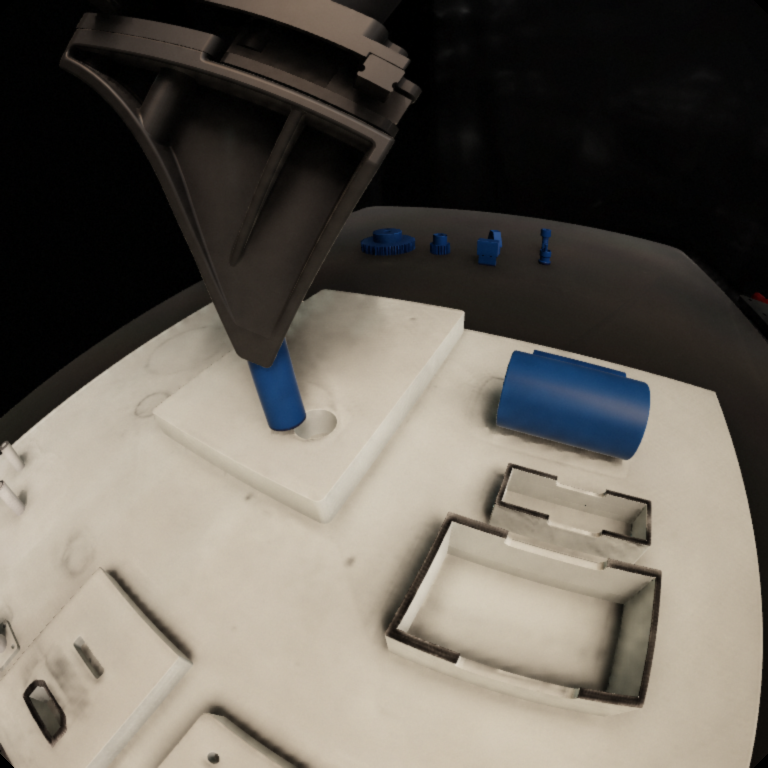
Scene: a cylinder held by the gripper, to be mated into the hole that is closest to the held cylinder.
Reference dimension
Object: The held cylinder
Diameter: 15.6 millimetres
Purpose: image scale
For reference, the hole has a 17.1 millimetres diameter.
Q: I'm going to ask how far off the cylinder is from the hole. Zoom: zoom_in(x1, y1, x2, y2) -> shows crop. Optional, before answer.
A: zoom_in(190, 340, 370, 520)
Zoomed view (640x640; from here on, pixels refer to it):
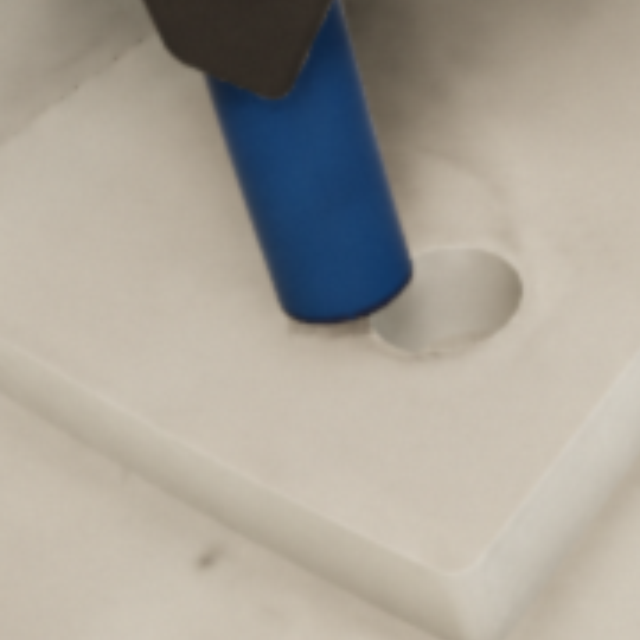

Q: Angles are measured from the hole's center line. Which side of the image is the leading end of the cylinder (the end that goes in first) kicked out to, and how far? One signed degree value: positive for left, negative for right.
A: -1.5°

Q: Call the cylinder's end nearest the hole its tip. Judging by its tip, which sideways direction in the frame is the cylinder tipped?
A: Right

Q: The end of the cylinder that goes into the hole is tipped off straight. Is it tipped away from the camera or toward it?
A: toward

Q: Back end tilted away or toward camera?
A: away

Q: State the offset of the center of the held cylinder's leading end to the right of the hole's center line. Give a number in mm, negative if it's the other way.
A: -10.2

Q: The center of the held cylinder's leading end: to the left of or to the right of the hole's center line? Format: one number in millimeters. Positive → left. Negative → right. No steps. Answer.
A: 10.2
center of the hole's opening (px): [444, 297]
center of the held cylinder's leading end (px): [346, 286]
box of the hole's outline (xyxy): [368, 246, 521, 351]
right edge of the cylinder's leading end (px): [413, 266]
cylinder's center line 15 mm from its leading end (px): [309, 168]
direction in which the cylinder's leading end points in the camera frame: [0.13, 0.87, 0.48]
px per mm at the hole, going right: 9.0
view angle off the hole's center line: 49.1°
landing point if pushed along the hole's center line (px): [351, 302]
